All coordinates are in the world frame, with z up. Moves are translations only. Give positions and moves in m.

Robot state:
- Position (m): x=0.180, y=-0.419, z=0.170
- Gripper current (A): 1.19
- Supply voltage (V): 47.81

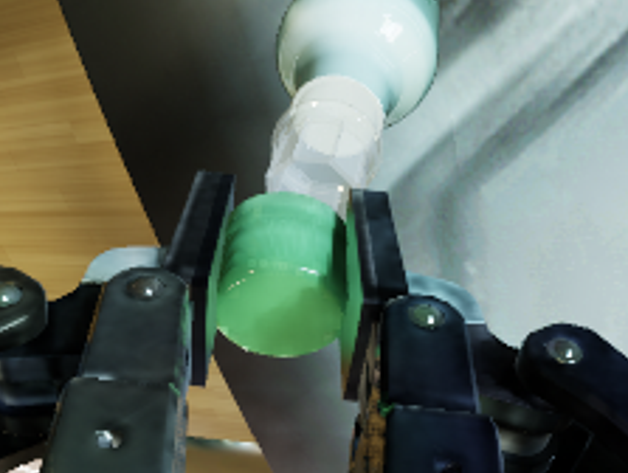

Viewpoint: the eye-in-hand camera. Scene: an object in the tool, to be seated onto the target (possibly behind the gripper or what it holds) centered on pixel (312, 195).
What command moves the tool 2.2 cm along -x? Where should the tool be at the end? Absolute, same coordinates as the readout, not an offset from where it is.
x=0.158, y=-0.419, z=0.170
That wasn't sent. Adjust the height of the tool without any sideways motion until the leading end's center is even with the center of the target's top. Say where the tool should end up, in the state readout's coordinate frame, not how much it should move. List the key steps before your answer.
Now at x=0.180, y=-0.419, z=0.170
Move by x=0.000, y=0.000, z=-0.012
x: 0.180 + 0.000 = 0.180
y: -0.419 + 0.000 = -0.419
z: 0.170 - 0.012 = 0.158
Final answer: x=0.180, y=-0.419, z=0.158
